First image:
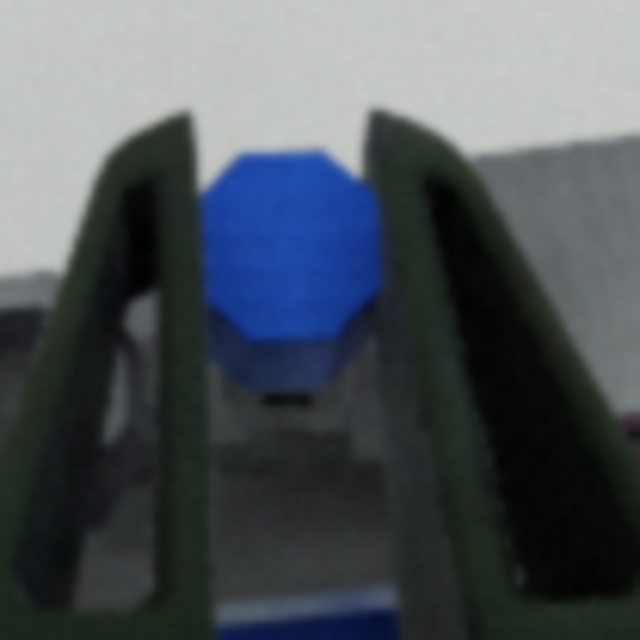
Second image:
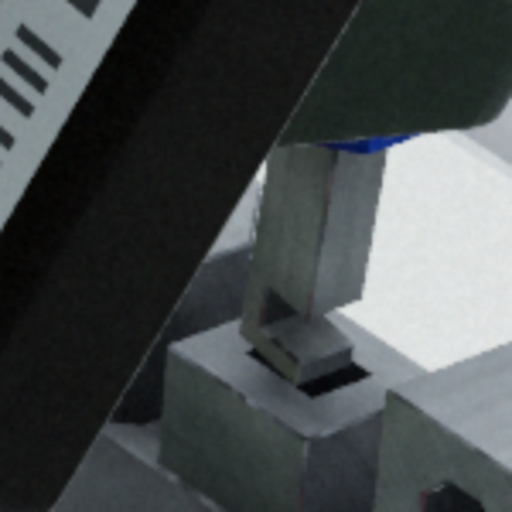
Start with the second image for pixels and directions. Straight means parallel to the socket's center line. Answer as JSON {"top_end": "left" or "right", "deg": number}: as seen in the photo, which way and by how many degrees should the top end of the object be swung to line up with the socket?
{"top_end": "left", "deg": 3}

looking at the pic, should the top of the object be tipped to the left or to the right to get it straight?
left

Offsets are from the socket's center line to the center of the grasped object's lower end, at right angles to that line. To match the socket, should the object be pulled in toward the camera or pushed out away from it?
Pushed out

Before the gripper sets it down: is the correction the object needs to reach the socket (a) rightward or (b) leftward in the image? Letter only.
a

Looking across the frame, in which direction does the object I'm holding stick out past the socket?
To the left.

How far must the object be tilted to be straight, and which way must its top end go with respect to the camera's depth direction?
7 degrees, top end away from the camera

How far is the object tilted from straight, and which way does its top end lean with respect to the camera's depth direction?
7 degrees, top end toward the camera

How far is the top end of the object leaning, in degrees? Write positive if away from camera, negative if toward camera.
-7°
